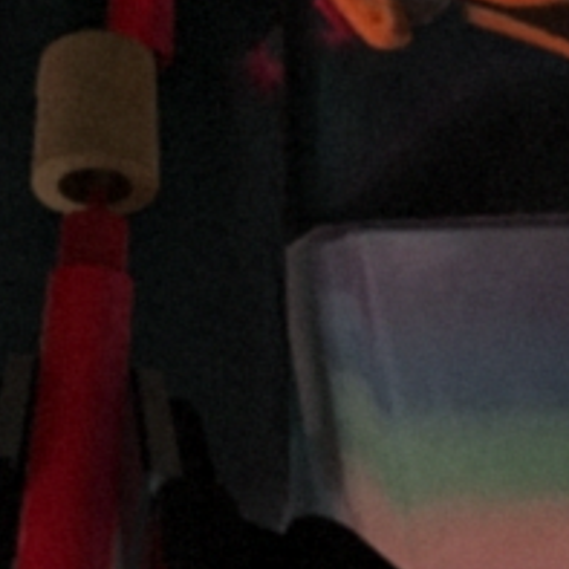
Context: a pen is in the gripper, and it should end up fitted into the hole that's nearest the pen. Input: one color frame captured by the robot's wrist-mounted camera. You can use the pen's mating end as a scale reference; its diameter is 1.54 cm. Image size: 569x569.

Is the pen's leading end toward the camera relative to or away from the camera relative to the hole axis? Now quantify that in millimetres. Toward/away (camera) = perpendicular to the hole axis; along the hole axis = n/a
1.7 mm toward
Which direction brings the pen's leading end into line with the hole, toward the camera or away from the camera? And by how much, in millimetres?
1.7 mm away
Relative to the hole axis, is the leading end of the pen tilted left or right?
Right
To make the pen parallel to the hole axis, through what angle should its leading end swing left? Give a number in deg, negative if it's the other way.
3
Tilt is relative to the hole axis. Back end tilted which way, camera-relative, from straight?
Away from the camera.
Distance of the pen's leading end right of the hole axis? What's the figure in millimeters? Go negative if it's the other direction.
0.8
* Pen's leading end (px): [98, 187]
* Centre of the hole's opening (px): [94, 187]
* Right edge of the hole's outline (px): [133, 188]
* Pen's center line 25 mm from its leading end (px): [89, 290]
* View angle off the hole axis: 60 degrees
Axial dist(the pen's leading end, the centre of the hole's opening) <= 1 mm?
Yes
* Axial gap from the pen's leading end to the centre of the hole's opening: 0.9 mm
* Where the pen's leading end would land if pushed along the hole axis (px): [98, 184]
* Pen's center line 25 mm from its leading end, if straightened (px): [96, 287]
